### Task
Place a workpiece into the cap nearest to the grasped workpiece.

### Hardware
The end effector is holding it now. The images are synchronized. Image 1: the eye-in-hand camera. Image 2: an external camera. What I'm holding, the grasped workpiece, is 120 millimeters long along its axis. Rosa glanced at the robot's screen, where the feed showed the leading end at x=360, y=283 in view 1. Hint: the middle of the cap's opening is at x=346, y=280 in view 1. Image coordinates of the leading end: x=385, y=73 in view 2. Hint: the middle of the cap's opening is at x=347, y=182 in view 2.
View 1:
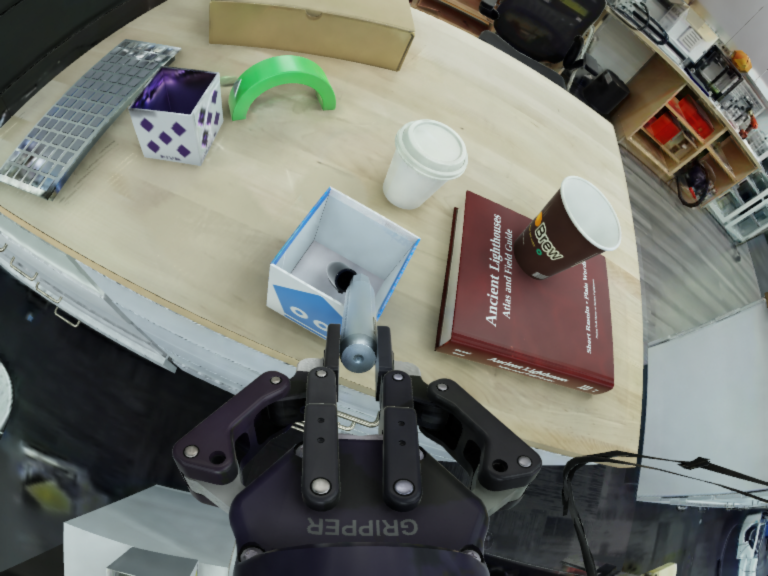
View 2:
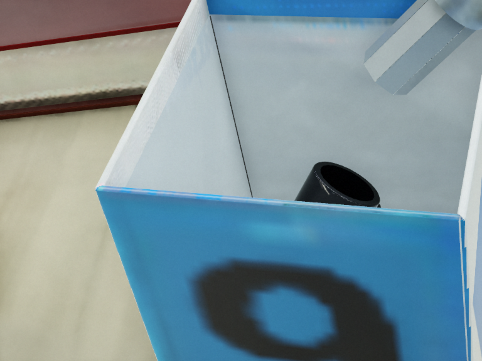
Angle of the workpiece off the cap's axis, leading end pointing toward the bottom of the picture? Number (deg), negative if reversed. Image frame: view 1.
-3
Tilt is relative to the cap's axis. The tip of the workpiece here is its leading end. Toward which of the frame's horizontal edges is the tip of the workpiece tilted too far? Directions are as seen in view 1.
Toward the top edge
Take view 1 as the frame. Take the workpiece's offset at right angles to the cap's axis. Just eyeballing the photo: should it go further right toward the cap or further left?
It should go further left.
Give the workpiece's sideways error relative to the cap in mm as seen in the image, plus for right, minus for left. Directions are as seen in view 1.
+0.9 mm
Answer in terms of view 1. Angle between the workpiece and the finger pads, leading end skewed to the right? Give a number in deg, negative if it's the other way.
1
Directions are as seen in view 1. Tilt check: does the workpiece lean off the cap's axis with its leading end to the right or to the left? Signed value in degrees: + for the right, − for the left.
19
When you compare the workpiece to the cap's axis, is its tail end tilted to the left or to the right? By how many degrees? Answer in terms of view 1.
left, 19°
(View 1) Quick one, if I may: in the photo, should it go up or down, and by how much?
Down, 7.5 mm
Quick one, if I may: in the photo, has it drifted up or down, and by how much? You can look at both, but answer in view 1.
Up, 7.5 mm
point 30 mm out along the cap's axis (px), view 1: x=357, y=290
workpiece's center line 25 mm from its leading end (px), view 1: x=359, y=294
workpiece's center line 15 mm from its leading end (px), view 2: x=422, y=38
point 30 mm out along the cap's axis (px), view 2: x=397, y=97
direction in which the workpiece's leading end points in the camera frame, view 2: [-0.57, 0.56, 0.60]
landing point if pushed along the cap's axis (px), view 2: x=326, y=177
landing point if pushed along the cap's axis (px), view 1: x=347, y=272
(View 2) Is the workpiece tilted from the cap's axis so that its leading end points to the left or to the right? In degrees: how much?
left, 15°
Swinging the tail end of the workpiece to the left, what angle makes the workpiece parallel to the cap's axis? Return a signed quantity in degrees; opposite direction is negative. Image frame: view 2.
15
